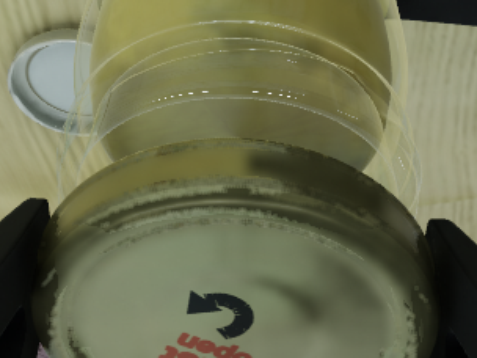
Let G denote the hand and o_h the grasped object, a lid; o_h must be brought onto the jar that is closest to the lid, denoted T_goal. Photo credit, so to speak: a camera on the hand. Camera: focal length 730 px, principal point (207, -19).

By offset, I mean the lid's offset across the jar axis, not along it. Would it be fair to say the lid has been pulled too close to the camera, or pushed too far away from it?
pushed

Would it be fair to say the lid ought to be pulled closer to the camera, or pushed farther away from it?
pulled

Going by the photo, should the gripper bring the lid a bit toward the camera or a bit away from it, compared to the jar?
A bit toward the camera, 10.1 mm.

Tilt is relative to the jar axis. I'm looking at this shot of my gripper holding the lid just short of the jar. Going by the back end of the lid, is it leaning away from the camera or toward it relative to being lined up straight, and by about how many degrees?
Toward the camera, 7°
